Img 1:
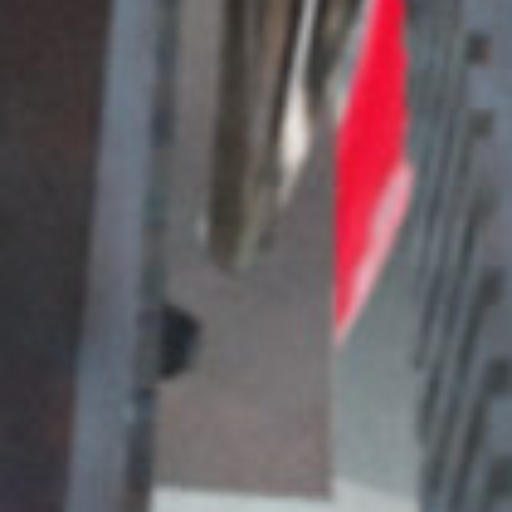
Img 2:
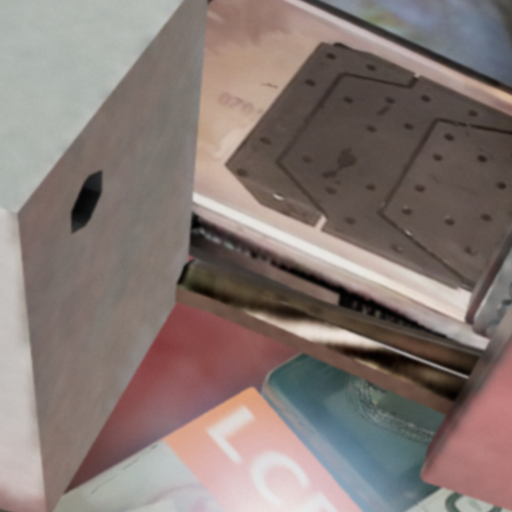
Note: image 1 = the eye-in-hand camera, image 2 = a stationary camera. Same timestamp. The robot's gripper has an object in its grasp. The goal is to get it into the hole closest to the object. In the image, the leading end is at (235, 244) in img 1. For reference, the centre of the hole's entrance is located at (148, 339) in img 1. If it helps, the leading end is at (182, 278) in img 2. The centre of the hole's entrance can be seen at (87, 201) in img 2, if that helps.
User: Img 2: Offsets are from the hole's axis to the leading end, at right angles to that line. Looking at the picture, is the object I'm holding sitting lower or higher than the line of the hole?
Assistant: lower

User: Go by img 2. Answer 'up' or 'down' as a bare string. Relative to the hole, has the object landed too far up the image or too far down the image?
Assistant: down

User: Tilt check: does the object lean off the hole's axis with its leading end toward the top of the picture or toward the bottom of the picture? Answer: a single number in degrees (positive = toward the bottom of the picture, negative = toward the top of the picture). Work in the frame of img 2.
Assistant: 0

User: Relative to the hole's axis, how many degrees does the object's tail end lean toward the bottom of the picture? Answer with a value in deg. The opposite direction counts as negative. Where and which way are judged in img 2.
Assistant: 0

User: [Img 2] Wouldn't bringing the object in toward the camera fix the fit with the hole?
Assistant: No

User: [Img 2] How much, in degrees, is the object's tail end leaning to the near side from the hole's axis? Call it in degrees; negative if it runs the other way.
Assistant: -1

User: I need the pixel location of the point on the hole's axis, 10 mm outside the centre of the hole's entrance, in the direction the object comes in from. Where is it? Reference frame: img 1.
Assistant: (159, 274)

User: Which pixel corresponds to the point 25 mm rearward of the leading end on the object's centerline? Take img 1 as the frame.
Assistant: (271, 40)

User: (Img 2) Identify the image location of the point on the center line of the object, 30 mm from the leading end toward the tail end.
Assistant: (432, 365)

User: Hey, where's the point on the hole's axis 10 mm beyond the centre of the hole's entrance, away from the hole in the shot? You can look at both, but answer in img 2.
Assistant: (172, 232)

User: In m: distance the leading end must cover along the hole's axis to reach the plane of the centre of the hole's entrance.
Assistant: 0.0134 m

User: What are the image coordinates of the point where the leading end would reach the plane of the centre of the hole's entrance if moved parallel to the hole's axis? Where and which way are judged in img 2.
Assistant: (65, 237)

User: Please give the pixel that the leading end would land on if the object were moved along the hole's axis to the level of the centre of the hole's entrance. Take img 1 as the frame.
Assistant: (216, 332)

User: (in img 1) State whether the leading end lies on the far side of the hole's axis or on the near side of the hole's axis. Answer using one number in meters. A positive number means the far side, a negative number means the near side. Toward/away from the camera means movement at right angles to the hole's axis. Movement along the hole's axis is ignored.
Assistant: 0.0016

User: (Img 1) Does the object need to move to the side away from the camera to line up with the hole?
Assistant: No
